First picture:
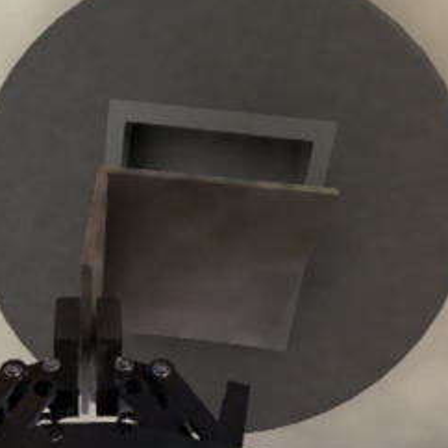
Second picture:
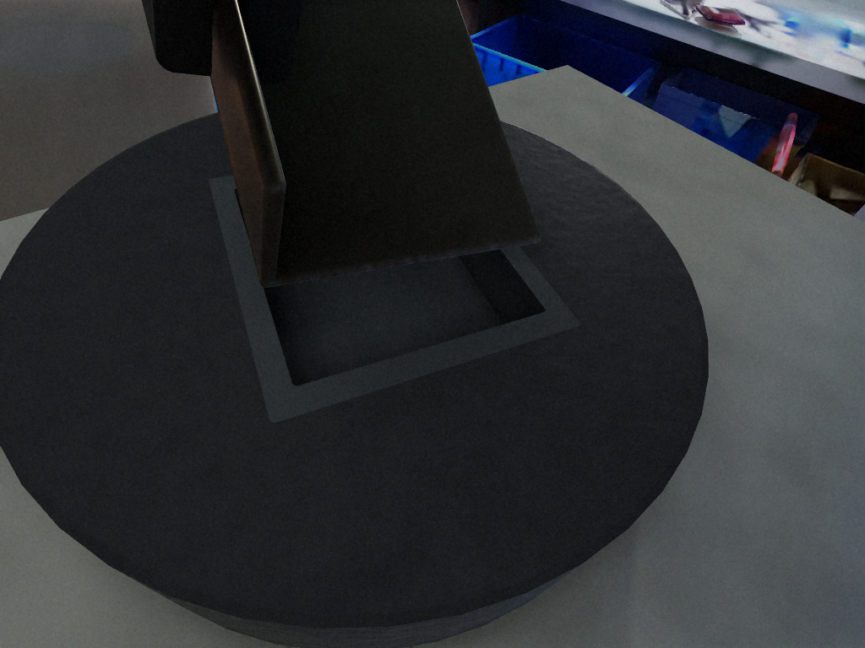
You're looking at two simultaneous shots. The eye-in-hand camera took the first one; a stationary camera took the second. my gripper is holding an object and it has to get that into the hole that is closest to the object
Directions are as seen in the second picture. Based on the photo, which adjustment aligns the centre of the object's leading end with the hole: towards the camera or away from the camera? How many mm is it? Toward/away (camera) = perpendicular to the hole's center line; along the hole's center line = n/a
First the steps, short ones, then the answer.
The second picture: leading end at [371, 115], hole at [378, 245]
The first picture: leading end at [196, 266], hole at [202, 231]
Let g be the gap along the axis, d the offset away from the second picture's camera, and s the offset to the right in the second picture
s ≈ -2.2 mm
In the second picture it looks 31.8 mm out along the axis: 0.75 g + 0.66 d + 0.01 s = 31.8
In the first picture it looks 11.8 mm out along the axis: 0.3 g - 0.85 d + 0.44 s = 11.8
Solving: g = 42.5 mm, d = 0.0 mm
Final answer: 0.0 mm

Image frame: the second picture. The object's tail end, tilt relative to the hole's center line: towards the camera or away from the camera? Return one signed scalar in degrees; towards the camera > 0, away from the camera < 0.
24

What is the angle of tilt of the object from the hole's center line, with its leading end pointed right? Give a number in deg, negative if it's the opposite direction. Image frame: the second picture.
-13
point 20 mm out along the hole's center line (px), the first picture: [202, 247]
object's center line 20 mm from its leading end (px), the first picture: [196, 312]
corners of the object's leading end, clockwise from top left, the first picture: [99, 164], [338, 187], [268, 341], [94, 322]
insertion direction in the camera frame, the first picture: [0.16, -0.33, 0.93]
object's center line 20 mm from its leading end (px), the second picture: [392, 52]
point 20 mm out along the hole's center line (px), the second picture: [379, 192]
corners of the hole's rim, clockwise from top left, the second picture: [233, 188], [431, 158], [546, 311], [293, 386]
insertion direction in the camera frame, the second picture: [-0.10, 0.63, 0.77]
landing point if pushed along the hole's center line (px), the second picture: [371, 245]
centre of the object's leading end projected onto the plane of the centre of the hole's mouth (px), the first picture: [197, 229]
